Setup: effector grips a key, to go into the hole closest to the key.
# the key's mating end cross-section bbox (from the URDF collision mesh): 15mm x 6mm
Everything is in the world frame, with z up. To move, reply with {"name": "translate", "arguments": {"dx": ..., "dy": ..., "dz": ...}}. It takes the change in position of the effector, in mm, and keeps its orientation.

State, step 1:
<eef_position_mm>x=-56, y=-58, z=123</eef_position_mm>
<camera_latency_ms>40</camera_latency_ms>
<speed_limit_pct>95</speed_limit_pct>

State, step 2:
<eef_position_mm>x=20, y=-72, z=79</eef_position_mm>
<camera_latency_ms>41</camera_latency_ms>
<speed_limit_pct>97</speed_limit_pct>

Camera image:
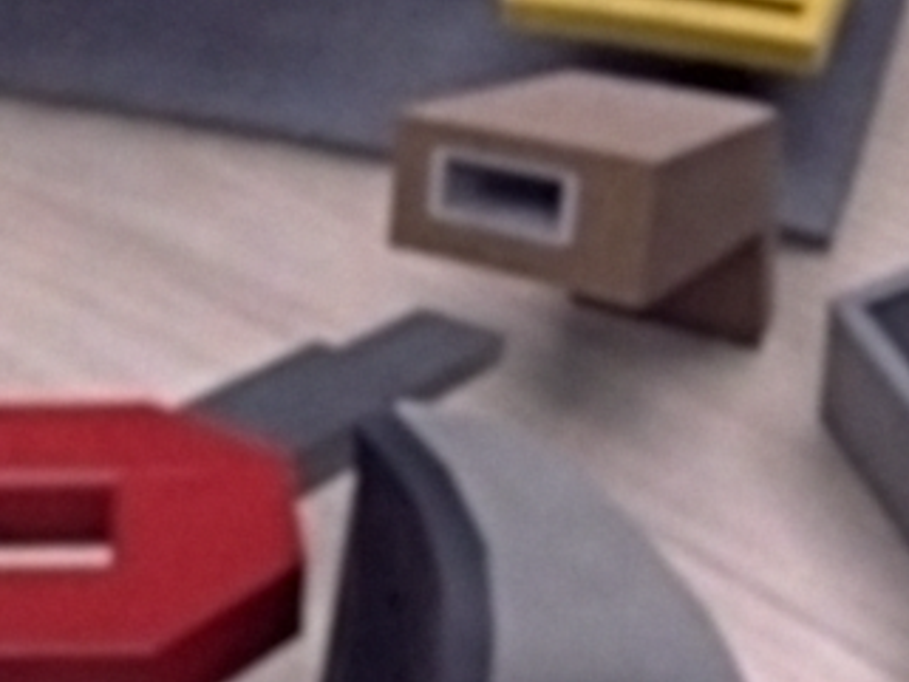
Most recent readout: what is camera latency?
41 ms

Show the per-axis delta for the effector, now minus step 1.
x=76, y=-14, z=-44
